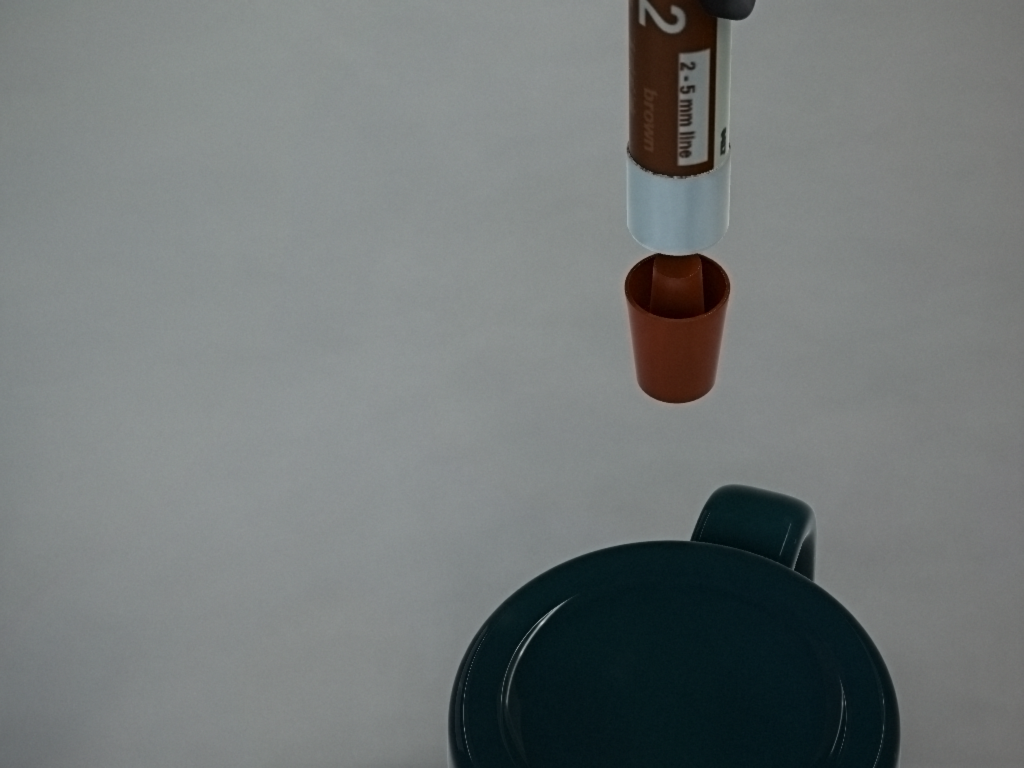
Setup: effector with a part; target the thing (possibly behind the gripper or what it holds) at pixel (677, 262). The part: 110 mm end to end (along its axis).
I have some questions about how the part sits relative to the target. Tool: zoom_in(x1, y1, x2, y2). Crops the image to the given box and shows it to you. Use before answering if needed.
zoom_in(540, 70, 830, 360)
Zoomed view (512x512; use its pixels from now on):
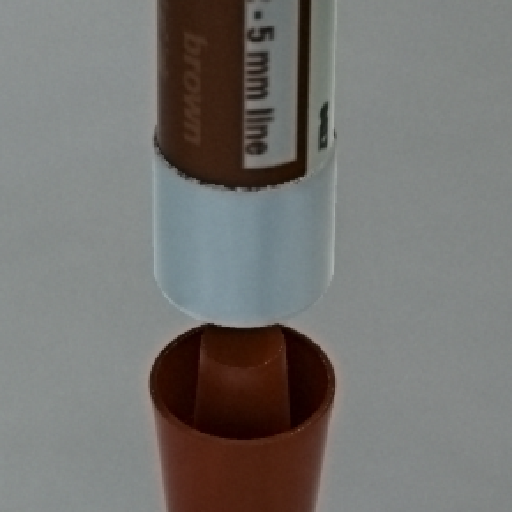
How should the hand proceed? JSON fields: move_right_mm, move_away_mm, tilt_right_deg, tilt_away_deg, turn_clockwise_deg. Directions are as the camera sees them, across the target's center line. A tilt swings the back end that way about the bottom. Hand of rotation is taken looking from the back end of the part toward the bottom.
{"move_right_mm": 0.1, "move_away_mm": -0.1, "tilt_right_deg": 0, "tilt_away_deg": -5, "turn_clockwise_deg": 0}
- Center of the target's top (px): (243, 339)
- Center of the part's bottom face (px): (243, 276)
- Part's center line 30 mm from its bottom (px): (248, 20)
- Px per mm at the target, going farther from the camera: 6.7
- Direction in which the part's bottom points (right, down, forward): [0.03, 0.76, 0.65]
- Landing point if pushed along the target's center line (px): (242, 338)
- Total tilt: 5°
